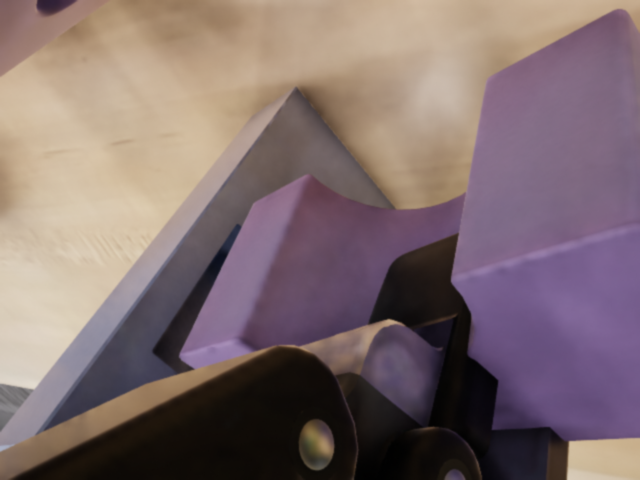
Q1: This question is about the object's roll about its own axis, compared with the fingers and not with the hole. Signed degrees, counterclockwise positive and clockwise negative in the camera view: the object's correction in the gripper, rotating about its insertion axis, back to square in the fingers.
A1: -6°
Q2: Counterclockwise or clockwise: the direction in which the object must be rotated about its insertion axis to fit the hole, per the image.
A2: clockwise
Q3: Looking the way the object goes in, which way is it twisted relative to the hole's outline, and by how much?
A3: Counterclockwise, 6°
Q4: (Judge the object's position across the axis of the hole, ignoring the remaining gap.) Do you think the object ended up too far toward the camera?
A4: Yes
